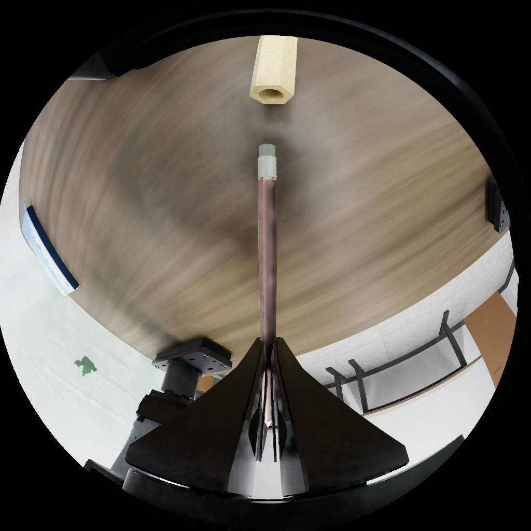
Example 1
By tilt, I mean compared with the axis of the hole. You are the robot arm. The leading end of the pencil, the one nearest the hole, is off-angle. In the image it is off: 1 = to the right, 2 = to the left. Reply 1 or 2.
2
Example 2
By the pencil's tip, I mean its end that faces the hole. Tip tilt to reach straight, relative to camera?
5.5° toward the camera.
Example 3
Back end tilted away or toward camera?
toward
